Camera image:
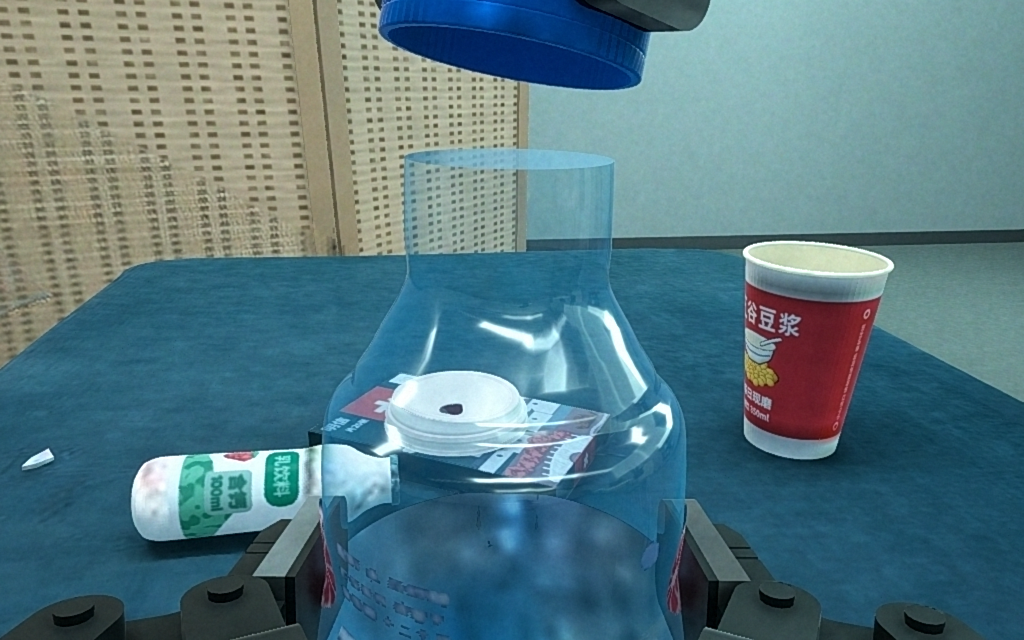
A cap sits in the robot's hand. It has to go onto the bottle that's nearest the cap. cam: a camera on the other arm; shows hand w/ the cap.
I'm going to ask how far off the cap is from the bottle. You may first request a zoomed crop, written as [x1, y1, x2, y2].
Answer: [320, 0, 780, 460]
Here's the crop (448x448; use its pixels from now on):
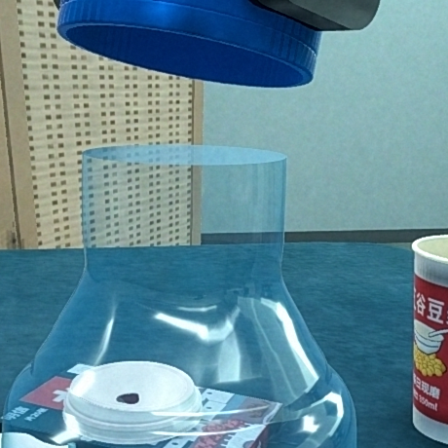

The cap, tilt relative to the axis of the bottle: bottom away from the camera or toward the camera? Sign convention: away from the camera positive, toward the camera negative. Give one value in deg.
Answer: -8

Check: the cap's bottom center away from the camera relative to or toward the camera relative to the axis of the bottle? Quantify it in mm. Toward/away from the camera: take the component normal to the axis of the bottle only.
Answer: 0 mm

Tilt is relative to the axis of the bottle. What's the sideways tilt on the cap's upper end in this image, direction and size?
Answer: Right, 9°
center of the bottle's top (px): (184, 152)
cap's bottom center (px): (185, 59)
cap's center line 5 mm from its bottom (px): (190, 26)
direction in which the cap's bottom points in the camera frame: [-0.18, 0.97, 0.17]
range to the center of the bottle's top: 12.1 cm
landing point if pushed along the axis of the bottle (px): (184, 152)
